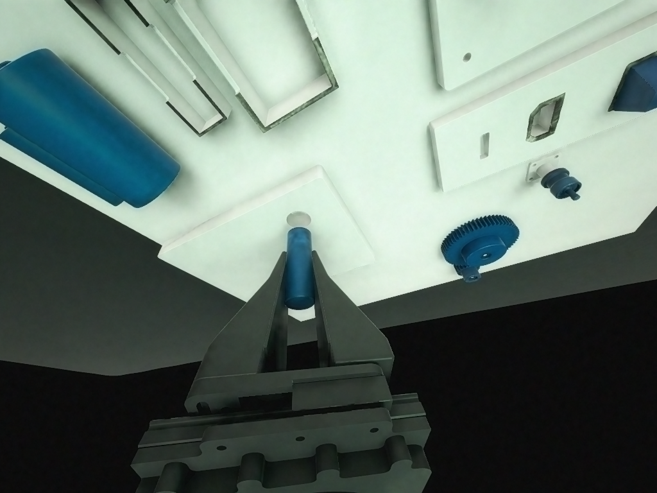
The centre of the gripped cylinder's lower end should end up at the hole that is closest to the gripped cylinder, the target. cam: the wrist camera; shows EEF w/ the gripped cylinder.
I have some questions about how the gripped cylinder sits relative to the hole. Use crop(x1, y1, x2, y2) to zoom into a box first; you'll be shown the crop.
crop(210, 160, 380, 330)
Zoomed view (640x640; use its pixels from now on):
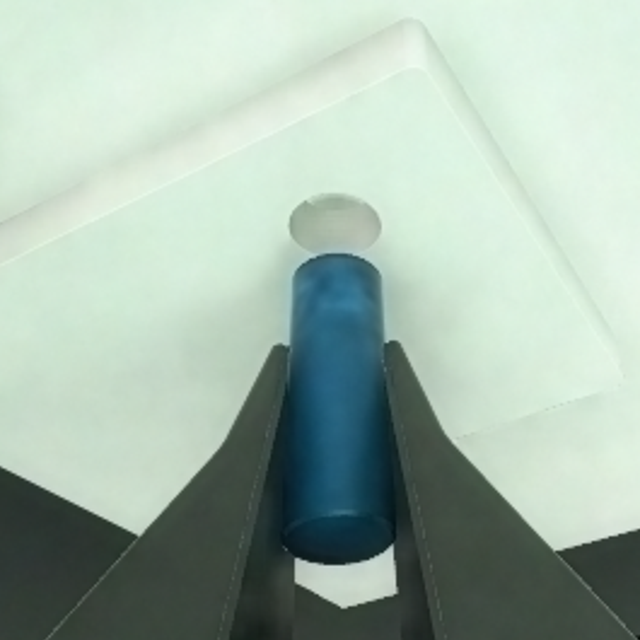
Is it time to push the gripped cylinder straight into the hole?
Not yet. Tilt the gripped cylinder's tail end 2.2 degrees away from the camera, pivoting on its leading end. Move the gripped cylinder 1 mm left and 1 mm away from the camera. Then push it straight in.
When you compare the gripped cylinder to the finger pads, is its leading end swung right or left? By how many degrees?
right, 0.4 degrees
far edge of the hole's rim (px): (334, 258)
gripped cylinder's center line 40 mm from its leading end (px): (338, 481)
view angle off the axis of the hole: 45.4 degrees
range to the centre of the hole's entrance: 16.8 cm
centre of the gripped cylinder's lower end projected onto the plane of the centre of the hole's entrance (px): (338, 222)
